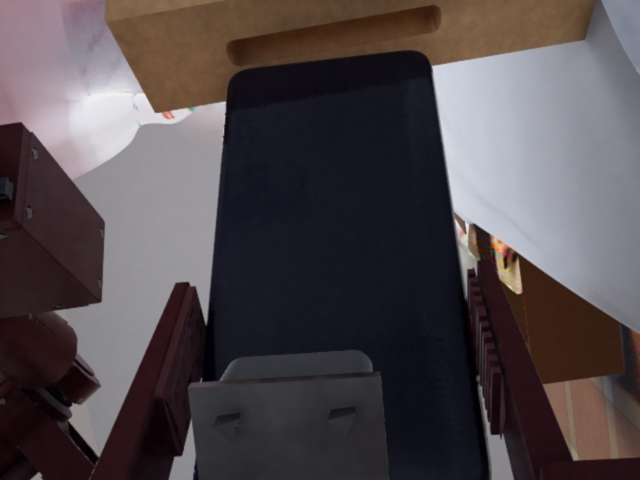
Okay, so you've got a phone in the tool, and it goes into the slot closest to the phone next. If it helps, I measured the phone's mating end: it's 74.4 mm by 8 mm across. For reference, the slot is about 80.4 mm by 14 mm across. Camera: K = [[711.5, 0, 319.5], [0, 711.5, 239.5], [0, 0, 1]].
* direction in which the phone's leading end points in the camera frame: [-0.01, -0.83, 0.56]
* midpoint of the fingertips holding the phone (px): [334, 304]
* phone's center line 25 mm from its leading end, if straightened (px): [335, 118]

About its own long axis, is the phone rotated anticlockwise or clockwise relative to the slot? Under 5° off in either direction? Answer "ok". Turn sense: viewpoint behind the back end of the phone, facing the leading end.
ok
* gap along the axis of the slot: 10.4 mm

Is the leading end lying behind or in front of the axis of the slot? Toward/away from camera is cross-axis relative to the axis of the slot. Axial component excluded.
behind

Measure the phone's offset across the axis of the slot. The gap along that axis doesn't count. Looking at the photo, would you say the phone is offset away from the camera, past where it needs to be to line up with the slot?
Yes
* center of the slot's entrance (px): [333, 36]

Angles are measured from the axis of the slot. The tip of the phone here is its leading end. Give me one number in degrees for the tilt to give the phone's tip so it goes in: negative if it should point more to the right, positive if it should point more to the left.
+5°

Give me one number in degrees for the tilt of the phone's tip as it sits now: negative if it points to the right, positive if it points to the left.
-5°

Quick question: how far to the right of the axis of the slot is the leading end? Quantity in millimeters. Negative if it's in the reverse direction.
-3.6
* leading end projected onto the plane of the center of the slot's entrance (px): [324, 42]

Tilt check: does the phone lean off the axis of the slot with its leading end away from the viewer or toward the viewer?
away
